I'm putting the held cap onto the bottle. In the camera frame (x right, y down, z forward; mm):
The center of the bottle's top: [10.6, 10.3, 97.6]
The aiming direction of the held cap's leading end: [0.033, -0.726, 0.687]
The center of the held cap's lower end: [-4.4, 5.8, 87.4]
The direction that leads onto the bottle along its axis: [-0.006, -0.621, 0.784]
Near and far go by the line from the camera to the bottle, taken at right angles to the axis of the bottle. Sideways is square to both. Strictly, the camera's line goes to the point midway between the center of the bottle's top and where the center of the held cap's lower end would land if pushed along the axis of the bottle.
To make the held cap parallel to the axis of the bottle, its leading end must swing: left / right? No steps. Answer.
Left
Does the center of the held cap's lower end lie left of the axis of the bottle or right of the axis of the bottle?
Left
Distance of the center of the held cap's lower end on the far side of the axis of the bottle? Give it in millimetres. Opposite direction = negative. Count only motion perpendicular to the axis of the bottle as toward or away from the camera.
-11
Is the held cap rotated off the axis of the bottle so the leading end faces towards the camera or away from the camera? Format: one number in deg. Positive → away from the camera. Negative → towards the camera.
-8
